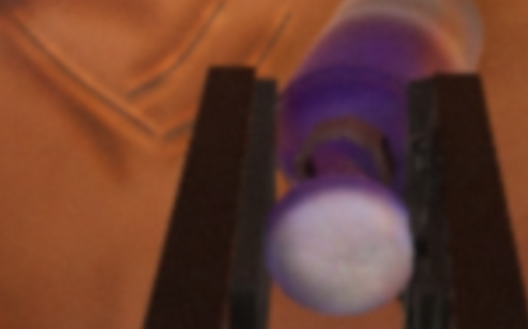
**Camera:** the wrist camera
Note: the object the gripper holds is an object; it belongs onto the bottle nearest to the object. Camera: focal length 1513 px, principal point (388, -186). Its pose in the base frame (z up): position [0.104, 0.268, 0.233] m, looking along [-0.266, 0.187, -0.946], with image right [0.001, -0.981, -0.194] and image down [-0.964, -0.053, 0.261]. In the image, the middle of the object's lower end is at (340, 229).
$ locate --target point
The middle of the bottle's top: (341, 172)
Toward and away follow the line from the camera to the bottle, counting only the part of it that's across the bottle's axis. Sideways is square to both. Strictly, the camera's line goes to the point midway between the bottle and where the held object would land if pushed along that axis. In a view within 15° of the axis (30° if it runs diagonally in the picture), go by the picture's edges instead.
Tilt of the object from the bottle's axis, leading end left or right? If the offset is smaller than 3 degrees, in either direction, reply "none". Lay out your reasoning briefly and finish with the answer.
Leading end at (340, 229)
10 mm back along its center line: (340, 273)
If it were straight, that would be at (321, 274)
The difference has a component of 16.6 px right
At about 8.68 px/mm, that's 16.6 / 8.68 = 1.9 mm
Its tail end leans asin(1.9 / 10) = 11° that way, so its leading end points left
So: Left
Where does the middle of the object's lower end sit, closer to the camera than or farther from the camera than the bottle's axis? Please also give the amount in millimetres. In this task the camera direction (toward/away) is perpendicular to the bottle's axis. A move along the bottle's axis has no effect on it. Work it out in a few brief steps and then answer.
Leading end at (340, 229), bottle at (341, 172)
Gap along the axis ≈ 18.6 mm
Pushed straight on, it lands at (371, 157)
Its miss has a component of 27.1 px closer to the camera
Scale that way ≈ 6.55 px/mm
Offset = 27.1 / 6.55 = 4.1 mm
So: Closer, 4.1 mm
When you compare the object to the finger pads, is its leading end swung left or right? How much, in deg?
0 degrees
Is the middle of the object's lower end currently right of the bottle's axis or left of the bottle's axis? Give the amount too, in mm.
Right, 2.8 mm
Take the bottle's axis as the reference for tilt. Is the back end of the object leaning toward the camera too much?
Yes
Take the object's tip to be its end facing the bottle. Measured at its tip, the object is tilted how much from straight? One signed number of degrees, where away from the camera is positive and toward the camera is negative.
+6°
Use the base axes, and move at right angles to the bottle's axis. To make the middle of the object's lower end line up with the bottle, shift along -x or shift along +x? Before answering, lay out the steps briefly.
Move right ≈ -2.8 mm, along [-0.37, -0.93, 0.00]
Move farther from the camera ≈ 4.1 mm, along [-0.93, 0.37, 0.00]
x: -2.8 × -0.37 + 4.1 × -0.93 = -2.8 mm
So: -x
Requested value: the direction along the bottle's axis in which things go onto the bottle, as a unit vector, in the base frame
[0.00, 0.00, -1.00]
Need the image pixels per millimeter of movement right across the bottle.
7.4
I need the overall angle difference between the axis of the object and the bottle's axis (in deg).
12 degrees
